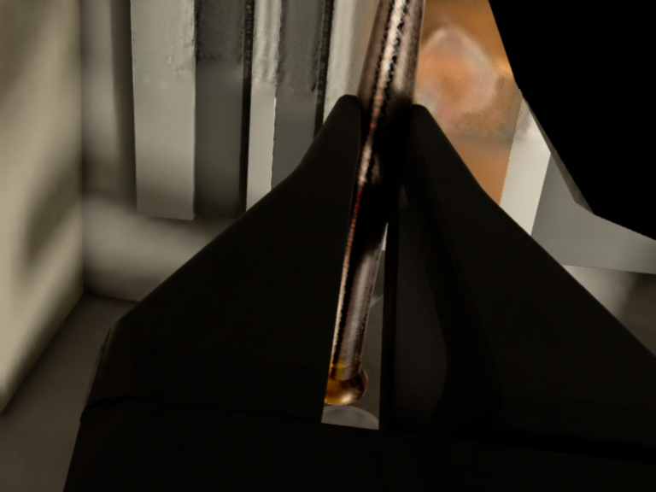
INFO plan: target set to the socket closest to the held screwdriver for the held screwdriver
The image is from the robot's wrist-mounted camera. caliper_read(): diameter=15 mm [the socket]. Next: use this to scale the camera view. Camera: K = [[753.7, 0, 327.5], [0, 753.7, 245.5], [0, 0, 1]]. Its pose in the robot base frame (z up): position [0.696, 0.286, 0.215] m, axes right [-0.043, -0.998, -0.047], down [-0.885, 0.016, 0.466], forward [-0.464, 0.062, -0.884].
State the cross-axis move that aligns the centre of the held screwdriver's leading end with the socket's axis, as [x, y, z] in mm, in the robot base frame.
[-0.9, -4.8, -4.4]
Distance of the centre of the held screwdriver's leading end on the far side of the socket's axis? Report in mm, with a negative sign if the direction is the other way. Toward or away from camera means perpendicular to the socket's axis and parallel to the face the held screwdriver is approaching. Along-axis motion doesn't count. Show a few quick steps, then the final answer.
Leading end at (333, 387), socket at (346, 432)
Gap along the axis ≈ 15.2 mm
Pushed straight in, it lands at (323, 442)
Its miss has a component of 15.0 px toward the camera
Scale that way ≈ 3.13 px/mm
Offset = 15.0 / 3.13 = 4.8 mm
Answer: -4.8
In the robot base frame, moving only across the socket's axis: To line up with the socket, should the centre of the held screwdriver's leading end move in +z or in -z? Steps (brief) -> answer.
Move right ≈ 4.5 mm, along [-0.18, -0.98, 0.09]
Move away from the camera ≈ 4.8 mm, along [-0.02, -0.09, -1.00]
z: 4.5 × 0.09 + 4.8 × -1.0 = -4.4 mm
Answer: -z
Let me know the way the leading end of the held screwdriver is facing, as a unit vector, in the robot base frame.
[-0.98, 0.18, 0.00]
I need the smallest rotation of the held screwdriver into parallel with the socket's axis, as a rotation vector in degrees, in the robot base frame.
[0, 0, 0]
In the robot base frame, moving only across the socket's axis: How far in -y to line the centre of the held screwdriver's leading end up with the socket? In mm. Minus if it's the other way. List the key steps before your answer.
Move right ≈ 4.5 mm, along [-0.18, -0.98, 0.09]
Move away from the camera ≈ 4.8 mm, along [-0.02, -0.09, -1.00]
y: 4.5 × -0.98 + 4.8 × -0.09 = -4.8 mm
Answer: 4.8
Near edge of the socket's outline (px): (342, 455)
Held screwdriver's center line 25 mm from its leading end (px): (351, 285)
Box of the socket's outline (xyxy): [313, 409, 379, 456]
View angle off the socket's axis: 49 degrees
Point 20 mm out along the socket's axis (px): (360, 359)
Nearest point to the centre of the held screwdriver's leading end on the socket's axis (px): (356, 378)
